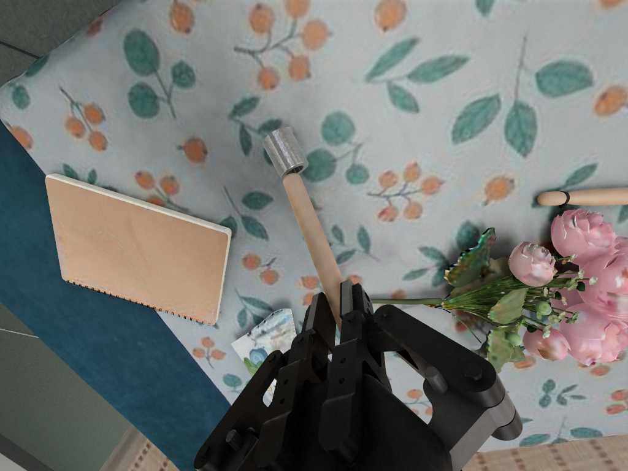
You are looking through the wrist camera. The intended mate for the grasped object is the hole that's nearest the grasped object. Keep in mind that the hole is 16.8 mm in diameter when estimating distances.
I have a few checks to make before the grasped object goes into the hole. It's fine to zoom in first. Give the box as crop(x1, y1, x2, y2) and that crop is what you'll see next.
crop(240, 150, 340, 250)
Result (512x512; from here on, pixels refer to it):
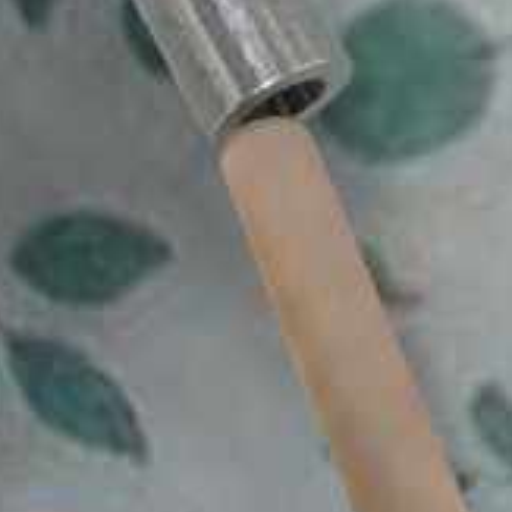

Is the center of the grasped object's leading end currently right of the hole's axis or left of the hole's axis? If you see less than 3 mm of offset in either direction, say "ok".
Left

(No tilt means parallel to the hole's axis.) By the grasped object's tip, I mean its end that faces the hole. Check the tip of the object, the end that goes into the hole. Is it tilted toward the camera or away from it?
Away from it

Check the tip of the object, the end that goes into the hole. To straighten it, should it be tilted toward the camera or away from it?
Toward the camera

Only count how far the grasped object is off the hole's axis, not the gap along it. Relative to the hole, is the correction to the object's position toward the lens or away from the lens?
Away from the lens

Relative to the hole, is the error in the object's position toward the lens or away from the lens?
Toward the lens

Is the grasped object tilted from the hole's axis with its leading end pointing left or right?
Right

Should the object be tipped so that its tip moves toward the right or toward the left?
Its tip should move toward the left.
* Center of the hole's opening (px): (283, 106)
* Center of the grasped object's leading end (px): (260, 135)
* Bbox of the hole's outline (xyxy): [239, 79, 325, 133]
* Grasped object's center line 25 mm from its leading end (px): (306, 253)
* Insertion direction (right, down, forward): [-0.48, -0.88, 0.05]
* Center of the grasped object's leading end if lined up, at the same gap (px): (291, 122)
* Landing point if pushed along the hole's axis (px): (251, 118)
